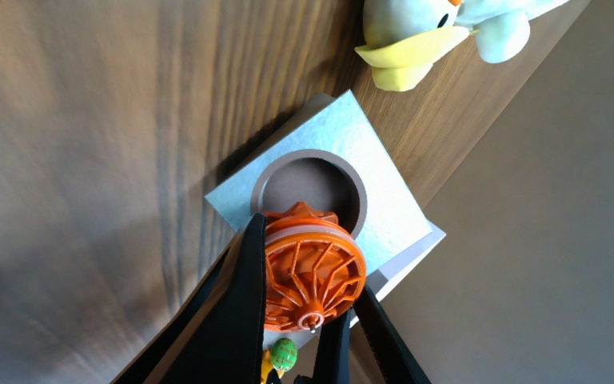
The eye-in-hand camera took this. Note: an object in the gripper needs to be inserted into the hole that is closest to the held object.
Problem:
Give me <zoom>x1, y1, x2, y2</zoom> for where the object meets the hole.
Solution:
<zoom>120, 74, 430, 384</zoom>
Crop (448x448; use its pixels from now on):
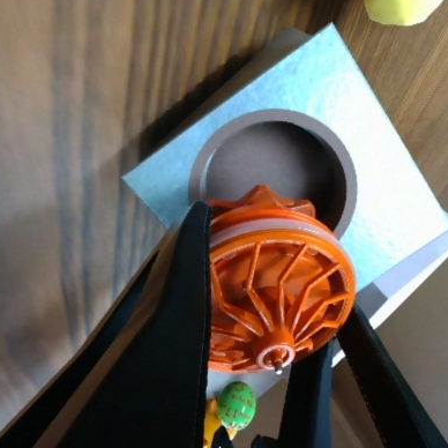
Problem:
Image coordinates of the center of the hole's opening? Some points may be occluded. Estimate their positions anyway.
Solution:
(274, 195)
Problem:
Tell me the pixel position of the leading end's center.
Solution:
(253, 252)
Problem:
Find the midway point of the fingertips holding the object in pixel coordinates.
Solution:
(267, 257)
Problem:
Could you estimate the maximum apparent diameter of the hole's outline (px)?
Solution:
148
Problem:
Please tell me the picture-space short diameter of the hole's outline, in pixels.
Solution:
141
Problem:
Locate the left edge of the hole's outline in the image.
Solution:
(200, 207)
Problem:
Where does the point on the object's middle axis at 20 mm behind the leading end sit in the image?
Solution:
(264, 300)
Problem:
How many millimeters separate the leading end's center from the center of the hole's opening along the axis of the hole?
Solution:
14 mm
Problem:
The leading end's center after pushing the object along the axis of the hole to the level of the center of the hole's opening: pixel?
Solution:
(253, 234)
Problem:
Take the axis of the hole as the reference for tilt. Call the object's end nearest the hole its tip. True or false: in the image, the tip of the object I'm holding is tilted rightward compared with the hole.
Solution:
False
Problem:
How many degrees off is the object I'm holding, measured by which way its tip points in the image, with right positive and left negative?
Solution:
-5°
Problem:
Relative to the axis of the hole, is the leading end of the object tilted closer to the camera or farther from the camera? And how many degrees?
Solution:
13° closer
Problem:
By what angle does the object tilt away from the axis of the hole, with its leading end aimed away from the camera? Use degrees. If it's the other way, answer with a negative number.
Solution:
-13
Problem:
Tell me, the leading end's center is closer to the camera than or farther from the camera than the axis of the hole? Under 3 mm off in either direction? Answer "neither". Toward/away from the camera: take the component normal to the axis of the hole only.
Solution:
Farther
